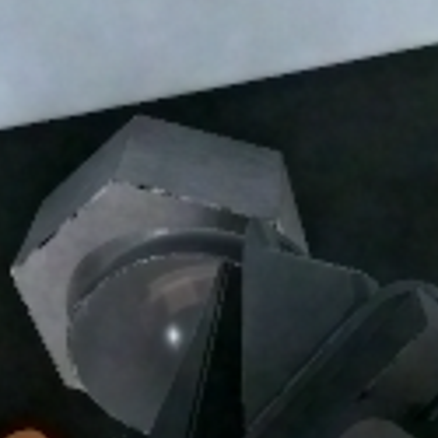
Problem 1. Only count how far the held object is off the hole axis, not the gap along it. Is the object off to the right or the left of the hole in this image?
The right
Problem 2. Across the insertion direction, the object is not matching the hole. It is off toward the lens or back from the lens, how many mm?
Toward the lens, 19.4 mm.
